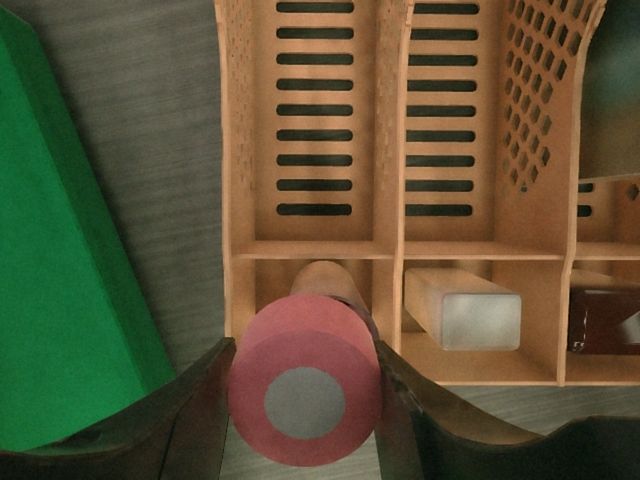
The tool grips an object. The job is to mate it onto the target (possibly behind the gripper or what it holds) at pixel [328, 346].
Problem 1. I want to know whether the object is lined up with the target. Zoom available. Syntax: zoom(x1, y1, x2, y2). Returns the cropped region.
zoom(170, 180, 470, 480)
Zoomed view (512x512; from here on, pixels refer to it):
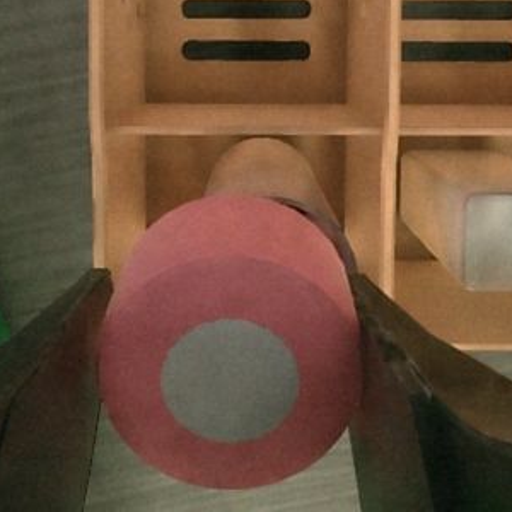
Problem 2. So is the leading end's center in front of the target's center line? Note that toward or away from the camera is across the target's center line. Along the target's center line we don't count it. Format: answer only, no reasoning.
Yes
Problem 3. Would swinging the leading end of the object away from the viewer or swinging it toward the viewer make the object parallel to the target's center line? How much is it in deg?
Away, 9 degrees
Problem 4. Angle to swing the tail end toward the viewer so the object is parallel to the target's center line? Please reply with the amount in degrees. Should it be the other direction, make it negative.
9
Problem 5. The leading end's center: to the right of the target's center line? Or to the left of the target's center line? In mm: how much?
Left, 8 mm
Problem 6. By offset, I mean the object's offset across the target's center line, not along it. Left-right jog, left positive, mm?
-8 mm
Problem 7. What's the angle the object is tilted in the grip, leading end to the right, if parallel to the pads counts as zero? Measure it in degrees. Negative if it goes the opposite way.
0
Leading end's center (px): (234, 304)
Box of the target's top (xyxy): [182, 197, 358, 369]
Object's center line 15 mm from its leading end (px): (231, 347)
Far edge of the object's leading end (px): (237, 406)
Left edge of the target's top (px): (181, 286)
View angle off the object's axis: 28 degrees
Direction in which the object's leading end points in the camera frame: [-0.01, -0.22, 0.98]
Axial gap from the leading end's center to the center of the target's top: 30 mm
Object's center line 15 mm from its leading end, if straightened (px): (232, 334)
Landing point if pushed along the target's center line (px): (236, 258)
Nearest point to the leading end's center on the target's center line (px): (275, 334)
